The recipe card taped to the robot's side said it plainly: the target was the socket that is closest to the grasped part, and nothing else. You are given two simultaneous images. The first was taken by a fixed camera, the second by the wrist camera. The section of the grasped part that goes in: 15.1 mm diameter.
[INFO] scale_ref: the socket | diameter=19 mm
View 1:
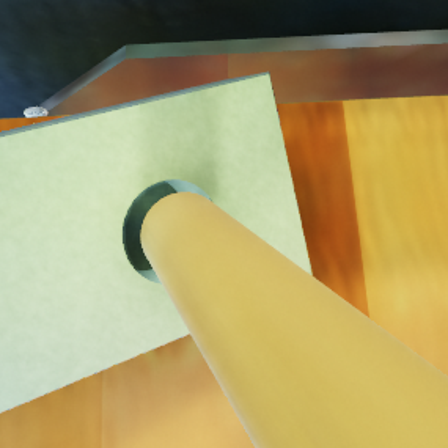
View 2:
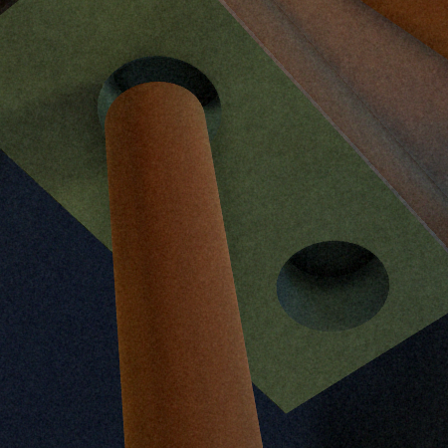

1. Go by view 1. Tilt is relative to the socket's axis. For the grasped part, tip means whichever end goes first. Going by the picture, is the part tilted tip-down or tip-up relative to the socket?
tip-up
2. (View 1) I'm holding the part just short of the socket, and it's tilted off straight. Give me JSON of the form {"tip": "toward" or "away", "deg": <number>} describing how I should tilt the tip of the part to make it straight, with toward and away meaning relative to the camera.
{"tip": "toward", "deg": 9}
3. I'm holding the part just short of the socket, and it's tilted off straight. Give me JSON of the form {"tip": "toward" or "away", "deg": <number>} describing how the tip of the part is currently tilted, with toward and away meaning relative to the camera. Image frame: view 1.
{"tip": "away", "deg": 9}
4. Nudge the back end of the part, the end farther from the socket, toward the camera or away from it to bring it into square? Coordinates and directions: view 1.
Away from it
